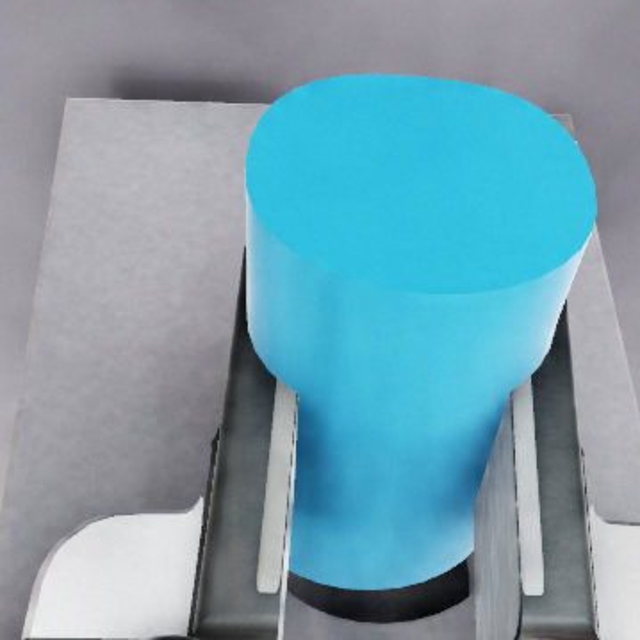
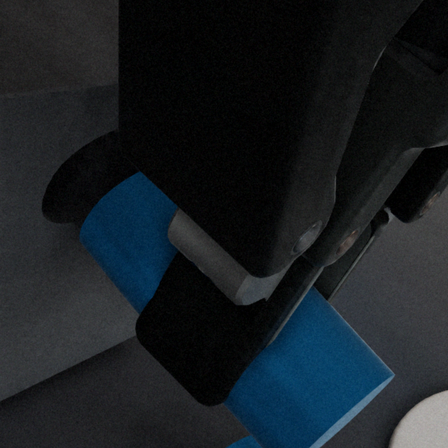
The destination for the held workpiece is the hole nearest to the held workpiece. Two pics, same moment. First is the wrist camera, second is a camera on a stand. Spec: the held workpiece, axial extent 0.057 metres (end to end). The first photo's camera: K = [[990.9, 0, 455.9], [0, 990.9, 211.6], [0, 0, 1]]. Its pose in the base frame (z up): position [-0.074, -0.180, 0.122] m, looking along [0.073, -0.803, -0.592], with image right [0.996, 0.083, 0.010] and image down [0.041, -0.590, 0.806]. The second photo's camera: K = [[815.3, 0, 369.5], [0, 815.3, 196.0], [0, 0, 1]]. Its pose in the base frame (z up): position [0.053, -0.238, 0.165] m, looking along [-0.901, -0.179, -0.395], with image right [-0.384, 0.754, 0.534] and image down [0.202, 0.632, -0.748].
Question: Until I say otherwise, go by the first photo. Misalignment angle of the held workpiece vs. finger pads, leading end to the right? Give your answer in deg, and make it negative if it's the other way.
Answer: -1
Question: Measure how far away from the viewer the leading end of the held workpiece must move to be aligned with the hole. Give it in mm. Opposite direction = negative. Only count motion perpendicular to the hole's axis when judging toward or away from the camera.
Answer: -0.3
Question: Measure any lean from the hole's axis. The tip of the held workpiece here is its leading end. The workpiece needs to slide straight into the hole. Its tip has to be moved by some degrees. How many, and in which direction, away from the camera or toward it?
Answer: 4 degrees, away from the camera.
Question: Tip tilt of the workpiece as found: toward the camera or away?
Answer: As found, the tip is tilted 4° toward the camera.
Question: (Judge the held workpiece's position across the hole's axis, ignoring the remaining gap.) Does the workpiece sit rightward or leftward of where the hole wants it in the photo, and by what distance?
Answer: Leftward, 3.0 mm
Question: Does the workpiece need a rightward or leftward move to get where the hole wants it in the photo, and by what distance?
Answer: Rightward, 3.0 mm
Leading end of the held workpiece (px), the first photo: [369, 491]
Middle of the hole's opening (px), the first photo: [384, 522]
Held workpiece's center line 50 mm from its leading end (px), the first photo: [430, 234]
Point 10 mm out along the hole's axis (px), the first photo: [394, 494]
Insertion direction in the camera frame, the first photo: [-0.17, 0.58, 0.79]
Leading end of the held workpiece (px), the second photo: [146, 201]
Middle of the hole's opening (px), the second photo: [112, 173]
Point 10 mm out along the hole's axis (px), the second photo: [145, 206]
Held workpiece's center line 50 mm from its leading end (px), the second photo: [313, 394]
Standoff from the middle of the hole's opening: 8.1 mm
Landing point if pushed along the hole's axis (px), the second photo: [120, 175]
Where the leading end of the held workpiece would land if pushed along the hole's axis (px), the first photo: [363, 513]
